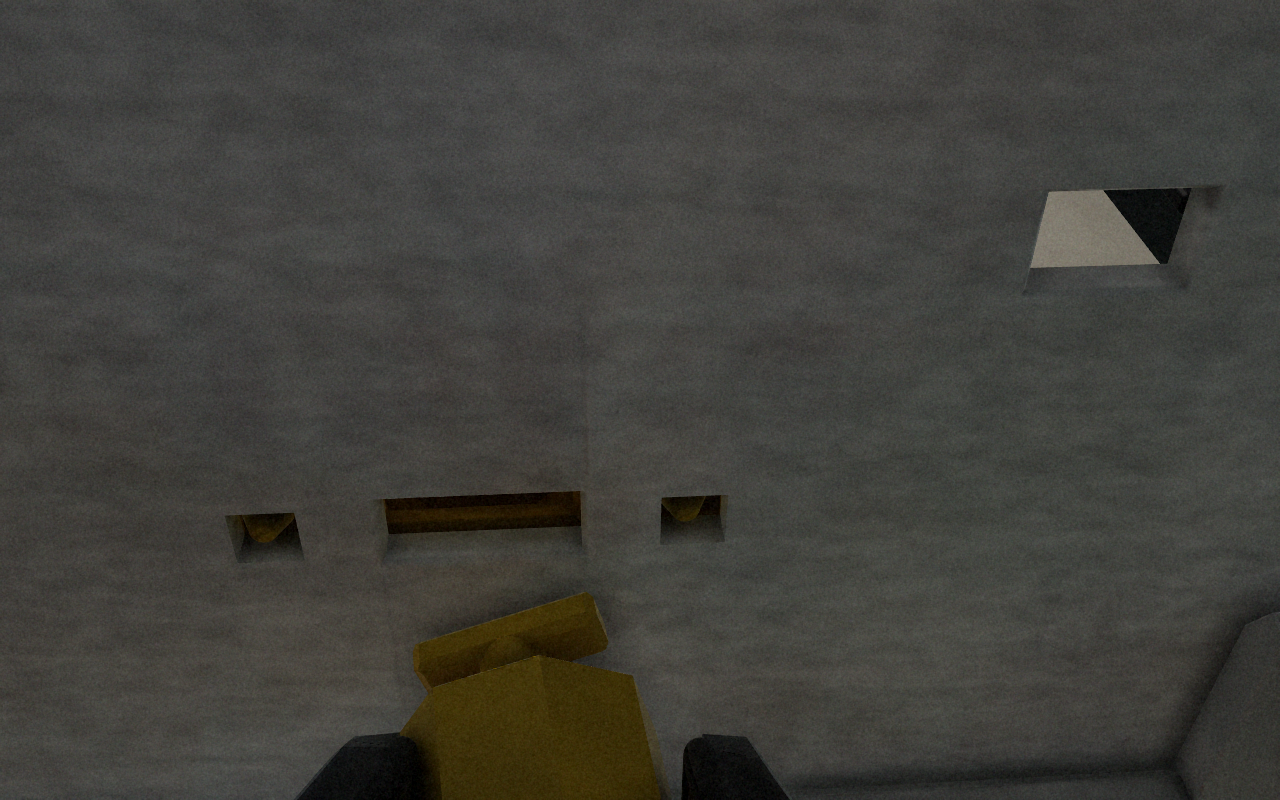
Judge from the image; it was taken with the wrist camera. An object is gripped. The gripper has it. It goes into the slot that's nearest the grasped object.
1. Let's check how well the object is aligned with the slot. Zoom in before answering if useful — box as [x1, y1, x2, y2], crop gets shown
[240, 310, 730, 800]
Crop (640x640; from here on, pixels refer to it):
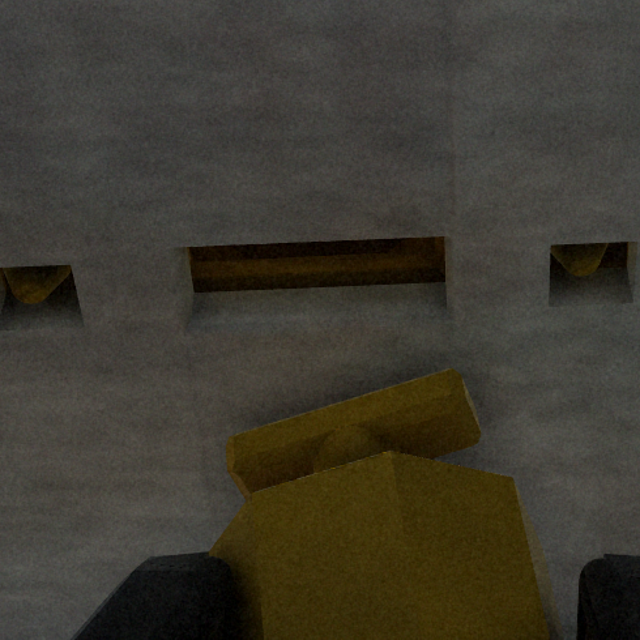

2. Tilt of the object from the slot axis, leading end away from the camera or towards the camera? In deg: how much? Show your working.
Leading end at (350, 418)
10 mm back along its center line: (365, 519)
If it were straight, that would be at (349, 517)
The difference has a component of 3.1 px away from the camera
At about 8.06 px/mm, that's 3.1 / 8.06 = 0.4 mm
Its rear end leans asin(0.4 / 10) = 2° that way, so its leading end points towards the camera
Answer: 2° towards

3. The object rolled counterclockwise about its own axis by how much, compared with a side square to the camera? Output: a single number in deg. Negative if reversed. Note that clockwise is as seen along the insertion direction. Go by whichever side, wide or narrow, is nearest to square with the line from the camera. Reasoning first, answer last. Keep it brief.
Across its leading end, its midline runs from (235, 454) to (466, 383)
Square to the camera, that would run from (229, 439) to (470, 398)
So it's rolled about 12° counterclockwise
Answer: 12

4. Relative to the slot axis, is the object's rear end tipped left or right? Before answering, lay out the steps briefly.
Leading end at (350, 418)
10 mm back along its center line: (365, 519)
If it were straight, that would be at (349, 517)
The difference has a component of 16.1 px right
At about 12.91 px/mm, that's 16.1 / 12.91 = 1.2 mm
Its rear end leans asin(1.2 / 10) = 7° that way, so its leading end points left
Answer: Right

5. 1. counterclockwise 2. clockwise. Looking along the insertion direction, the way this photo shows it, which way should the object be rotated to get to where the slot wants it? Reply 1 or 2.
2

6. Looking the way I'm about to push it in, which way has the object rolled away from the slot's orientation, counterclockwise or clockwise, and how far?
Counterclockwise, 14°.

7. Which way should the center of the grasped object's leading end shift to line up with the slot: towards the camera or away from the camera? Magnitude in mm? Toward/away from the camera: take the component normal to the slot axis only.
8.0 mm towards

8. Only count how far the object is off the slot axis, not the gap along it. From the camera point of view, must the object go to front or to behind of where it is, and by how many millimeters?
To front, 8.0 mm

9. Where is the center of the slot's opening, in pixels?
(315, 286)

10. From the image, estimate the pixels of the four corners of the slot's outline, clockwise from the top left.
(177, 252), (444, 241), (446, 318), (189, 329)

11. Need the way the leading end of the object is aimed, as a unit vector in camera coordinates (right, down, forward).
[-0.19, -0.65, 0.73]

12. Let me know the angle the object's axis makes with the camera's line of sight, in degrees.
52

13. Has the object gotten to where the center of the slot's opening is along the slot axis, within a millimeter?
No

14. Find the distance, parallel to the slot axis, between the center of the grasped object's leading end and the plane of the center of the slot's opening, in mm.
7.3 mm

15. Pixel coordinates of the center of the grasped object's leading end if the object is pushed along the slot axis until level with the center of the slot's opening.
(351, 353)
